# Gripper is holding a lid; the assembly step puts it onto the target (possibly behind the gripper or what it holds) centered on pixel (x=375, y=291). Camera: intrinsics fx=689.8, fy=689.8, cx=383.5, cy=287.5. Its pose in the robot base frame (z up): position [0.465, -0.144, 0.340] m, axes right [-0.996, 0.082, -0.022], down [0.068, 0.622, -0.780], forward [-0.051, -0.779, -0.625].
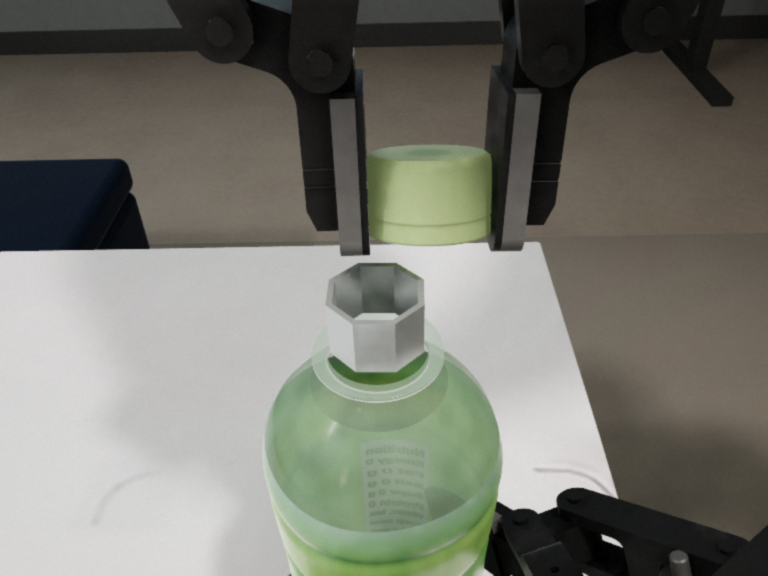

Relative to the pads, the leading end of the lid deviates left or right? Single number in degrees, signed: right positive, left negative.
0
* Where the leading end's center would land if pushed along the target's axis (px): [428, 257]
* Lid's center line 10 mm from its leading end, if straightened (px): [429, 192]
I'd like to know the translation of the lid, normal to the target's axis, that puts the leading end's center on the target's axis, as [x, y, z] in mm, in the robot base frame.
[13.6, 11.9, 0.0]
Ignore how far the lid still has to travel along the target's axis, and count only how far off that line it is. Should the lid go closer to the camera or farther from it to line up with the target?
Closer
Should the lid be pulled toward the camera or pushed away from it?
pulled
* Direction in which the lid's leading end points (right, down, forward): [0.02, 0.94, 0.33]
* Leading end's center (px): [428, 229]
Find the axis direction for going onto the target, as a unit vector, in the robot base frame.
[0.00, 0.00, -1.00]
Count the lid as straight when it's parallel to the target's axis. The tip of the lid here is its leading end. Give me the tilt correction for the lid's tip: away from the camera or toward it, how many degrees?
Away from the camera, 19°
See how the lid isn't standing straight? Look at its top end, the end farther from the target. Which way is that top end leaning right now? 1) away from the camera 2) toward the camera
1
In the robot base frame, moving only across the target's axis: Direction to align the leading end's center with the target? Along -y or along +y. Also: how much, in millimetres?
11.9 mm +y
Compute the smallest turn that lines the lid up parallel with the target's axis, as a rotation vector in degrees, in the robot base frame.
[-19, 1, 0]
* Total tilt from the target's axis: 19°
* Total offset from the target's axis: 18.1 mm
